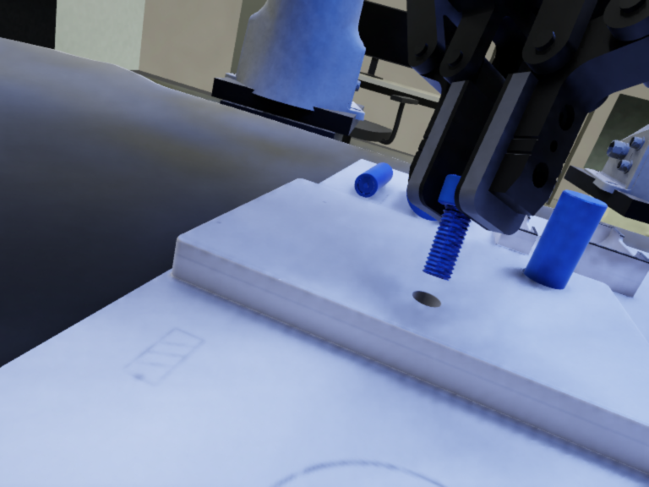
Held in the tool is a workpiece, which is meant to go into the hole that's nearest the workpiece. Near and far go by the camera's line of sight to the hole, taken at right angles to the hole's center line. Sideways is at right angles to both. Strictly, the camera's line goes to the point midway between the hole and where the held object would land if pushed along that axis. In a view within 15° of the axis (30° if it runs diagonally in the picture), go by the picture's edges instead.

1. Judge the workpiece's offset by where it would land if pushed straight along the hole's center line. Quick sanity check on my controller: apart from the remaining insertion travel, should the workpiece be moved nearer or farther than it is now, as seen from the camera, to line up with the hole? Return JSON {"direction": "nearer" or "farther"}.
{"direction": "farther"}

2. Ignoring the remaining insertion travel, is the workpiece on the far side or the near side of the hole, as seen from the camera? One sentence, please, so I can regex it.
It is on the near side.

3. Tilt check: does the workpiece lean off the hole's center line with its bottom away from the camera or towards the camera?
Towards
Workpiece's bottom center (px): (435, 276)
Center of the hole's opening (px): (426, 298)
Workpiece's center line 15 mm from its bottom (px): (453, 226)
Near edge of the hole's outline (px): (424, 304)
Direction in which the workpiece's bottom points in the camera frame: [-0.32, 0.94, 0.07]
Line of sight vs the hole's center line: 65 deg
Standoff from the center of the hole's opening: 10.5 mm
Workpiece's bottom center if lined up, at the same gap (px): (438, 268)
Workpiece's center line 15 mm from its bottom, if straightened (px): (454, 228)
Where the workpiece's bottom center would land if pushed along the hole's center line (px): (423, 306)
